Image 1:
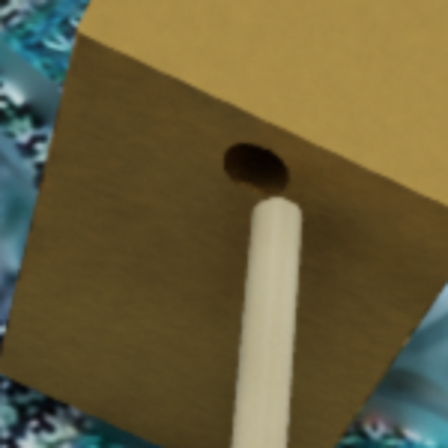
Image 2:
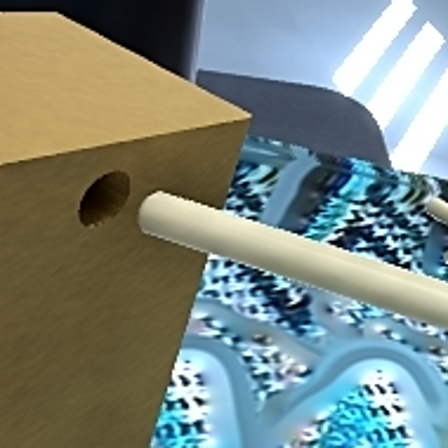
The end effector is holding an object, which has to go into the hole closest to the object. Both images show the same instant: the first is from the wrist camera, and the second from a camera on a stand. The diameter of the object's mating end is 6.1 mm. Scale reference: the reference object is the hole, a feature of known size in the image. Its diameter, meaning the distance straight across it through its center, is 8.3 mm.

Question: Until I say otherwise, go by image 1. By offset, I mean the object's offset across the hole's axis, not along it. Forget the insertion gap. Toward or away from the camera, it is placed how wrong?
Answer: Too far away from the camera

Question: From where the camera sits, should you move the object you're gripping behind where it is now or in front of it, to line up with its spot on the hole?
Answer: In front

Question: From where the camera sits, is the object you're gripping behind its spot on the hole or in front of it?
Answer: Behind

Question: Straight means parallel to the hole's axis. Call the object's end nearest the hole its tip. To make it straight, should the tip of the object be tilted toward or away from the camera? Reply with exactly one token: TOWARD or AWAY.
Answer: TOWARD

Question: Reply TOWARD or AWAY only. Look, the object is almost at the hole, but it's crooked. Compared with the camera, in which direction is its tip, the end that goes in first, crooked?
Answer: AWAY

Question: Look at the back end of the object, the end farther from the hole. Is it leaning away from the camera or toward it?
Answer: Toward it

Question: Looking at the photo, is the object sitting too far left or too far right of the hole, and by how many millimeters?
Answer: Too far right, 4.3 mm

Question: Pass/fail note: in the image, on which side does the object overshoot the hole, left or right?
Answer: Right

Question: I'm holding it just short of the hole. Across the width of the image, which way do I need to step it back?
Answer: To the left.

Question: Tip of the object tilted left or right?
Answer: Left

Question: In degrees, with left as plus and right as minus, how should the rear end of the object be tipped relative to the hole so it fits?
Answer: +15°

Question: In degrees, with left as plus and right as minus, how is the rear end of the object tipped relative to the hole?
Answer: -15°
